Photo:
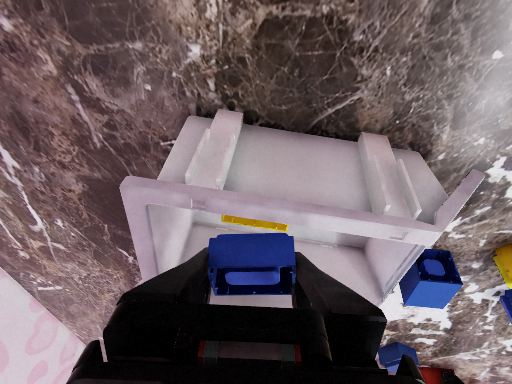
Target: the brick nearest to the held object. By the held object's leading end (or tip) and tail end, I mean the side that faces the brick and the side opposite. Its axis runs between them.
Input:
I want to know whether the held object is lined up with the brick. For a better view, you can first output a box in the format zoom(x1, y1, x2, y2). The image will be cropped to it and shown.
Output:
zoom(190, 150, 350, 310)
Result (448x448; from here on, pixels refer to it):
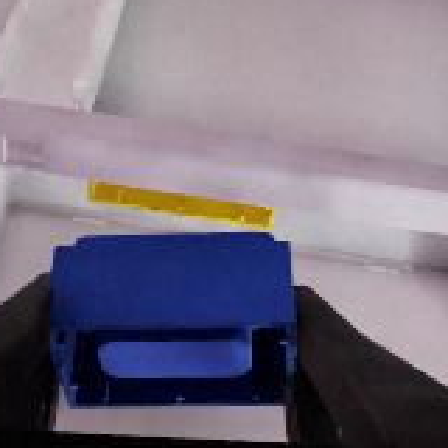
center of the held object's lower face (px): x=178, y=270
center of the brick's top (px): x=185, y=174
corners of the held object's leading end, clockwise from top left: x=71, y=234, x=276, y=229, x=276, y=302, x=90, y=306
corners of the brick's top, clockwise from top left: x=90, y=111, x=296, y=144, x=271, y=231, x=86, y=201
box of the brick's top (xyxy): [86, 111, 296, 231]
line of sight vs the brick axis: 47 degrees
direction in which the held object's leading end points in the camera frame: [0.03, -0.70, 0.71]
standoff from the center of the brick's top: 30.0 mm
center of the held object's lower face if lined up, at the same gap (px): x=170, y=273
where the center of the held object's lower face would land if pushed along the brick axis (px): x=193, y=171
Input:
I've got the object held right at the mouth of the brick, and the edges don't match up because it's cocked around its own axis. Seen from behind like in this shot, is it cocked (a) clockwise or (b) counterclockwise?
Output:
b
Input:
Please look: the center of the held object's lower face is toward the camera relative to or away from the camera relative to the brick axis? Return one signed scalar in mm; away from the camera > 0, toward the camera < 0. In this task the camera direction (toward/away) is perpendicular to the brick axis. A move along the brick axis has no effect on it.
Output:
-1.6
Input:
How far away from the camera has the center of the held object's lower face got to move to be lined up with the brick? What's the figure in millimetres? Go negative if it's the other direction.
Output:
1.6
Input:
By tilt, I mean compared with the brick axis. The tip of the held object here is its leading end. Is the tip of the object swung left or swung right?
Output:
It's swung left.
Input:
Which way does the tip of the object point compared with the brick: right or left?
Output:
Left
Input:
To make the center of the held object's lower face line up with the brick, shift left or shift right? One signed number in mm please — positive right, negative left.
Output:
-1.6
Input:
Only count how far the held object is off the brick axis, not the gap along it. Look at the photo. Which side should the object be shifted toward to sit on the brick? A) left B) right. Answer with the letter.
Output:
A
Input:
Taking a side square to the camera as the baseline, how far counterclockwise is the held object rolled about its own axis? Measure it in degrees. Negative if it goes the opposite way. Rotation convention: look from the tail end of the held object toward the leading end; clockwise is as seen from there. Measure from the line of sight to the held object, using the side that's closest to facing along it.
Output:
6
